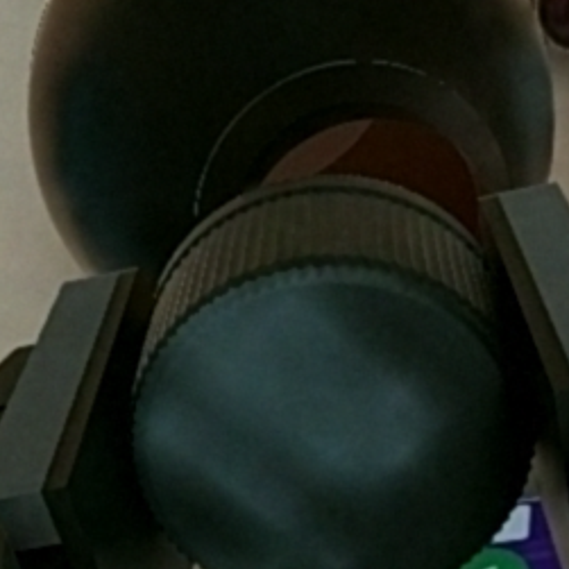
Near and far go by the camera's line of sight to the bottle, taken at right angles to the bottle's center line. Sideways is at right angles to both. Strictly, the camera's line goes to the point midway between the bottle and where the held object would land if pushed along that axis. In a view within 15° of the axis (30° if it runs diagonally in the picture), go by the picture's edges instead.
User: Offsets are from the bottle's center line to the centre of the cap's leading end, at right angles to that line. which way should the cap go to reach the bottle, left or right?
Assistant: right
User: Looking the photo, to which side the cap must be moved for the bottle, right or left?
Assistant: Right
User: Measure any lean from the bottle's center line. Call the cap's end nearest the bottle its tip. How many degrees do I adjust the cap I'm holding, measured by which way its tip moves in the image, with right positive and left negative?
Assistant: -10°
